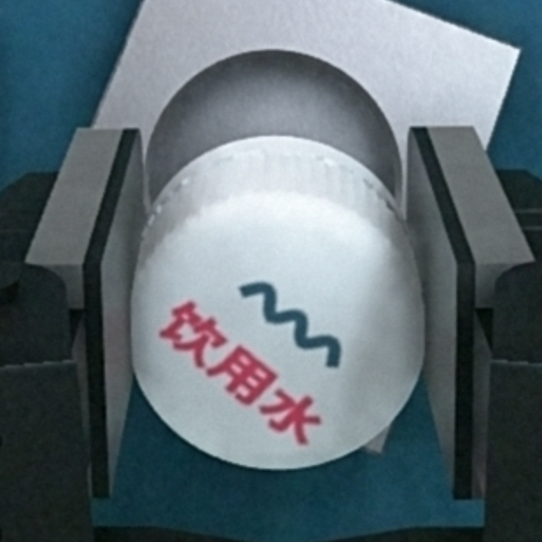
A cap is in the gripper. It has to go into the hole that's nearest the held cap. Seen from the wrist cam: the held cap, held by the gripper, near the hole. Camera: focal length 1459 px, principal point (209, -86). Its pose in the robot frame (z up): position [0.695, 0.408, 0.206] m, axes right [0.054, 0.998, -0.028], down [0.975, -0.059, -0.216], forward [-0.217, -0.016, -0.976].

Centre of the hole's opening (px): (272, 178)
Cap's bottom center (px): (275, 266)
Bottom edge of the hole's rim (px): (274, 312)
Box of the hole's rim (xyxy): [143, 49, 402, 312]
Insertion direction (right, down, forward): [0.03, 0.22, 0.98]
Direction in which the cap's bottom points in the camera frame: [0.04, -0.21, 0.98]
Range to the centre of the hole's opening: 18.5 cm
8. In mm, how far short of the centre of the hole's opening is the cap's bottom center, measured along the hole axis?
Unclear from nearly end-on: about 6 to 25 mm. A look from the side would settle it.
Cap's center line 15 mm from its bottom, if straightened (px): (277, 269)
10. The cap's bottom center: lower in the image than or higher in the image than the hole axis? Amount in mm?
Lower, 10.3 mm
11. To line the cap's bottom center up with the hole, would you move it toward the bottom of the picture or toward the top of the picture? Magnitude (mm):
Up, 10.3 mm
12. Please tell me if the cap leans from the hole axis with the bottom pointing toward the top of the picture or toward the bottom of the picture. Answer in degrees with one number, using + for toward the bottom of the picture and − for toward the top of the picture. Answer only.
-24
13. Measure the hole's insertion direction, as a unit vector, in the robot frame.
[0.00, 0.00, -1.00]
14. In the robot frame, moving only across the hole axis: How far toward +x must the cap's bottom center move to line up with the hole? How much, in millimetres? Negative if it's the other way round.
-10.3
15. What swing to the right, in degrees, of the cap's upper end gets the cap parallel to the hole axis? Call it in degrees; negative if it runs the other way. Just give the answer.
1
